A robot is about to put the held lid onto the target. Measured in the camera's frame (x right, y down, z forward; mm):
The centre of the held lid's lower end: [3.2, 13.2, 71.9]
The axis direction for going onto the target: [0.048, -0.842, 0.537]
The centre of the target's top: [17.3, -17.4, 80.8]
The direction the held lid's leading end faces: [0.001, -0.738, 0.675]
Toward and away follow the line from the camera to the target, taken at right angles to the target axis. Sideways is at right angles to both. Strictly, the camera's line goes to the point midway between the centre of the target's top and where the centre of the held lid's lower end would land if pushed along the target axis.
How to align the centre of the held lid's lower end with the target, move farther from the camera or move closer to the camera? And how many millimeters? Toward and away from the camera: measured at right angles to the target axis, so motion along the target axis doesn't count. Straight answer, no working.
7.3 mm closer
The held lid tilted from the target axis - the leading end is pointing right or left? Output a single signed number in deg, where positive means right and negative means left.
-3.9
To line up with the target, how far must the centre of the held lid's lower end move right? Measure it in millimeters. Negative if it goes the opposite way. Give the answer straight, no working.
+13.7
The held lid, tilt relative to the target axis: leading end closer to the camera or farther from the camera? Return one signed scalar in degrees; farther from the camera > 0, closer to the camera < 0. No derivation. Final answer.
+9.5
